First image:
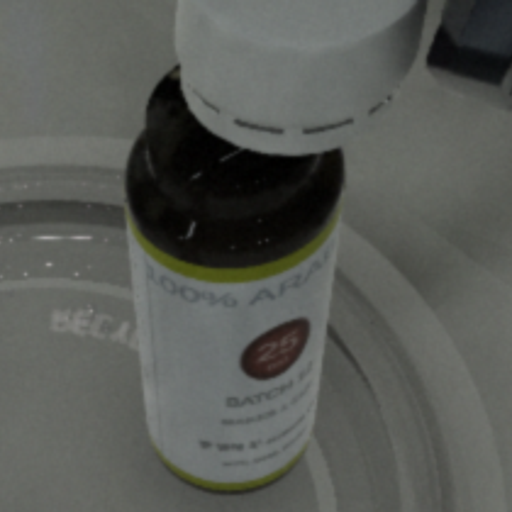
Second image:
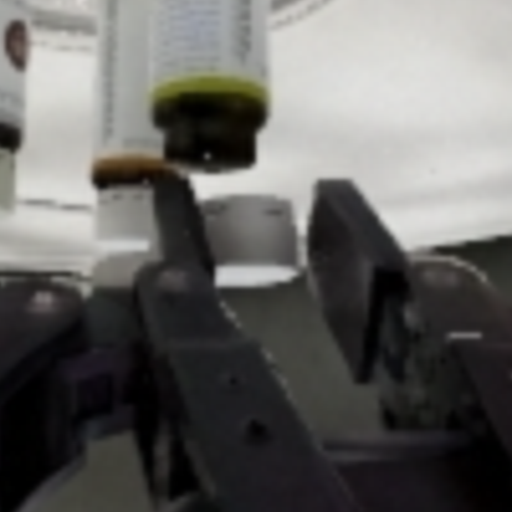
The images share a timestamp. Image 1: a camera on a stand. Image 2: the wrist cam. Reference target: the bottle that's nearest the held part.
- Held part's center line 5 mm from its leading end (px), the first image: (295, 34)
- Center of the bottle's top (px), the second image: (209, 162)
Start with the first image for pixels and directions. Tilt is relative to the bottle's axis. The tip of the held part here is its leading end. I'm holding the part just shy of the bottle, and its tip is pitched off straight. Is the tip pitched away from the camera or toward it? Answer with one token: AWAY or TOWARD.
TOWARD
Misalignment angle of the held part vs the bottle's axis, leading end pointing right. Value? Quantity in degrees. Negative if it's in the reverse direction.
-3
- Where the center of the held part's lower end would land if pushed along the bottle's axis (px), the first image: (285, 137)
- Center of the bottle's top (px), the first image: (233, 111)
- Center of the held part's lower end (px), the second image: (239, 208)
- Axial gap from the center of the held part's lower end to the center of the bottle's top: 9 mm
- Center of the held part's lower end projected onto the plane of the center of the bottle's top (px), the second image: (239, 164)
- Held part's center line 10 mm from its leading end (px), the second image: (242, 258)
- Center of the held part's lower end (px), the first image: (289, 74)
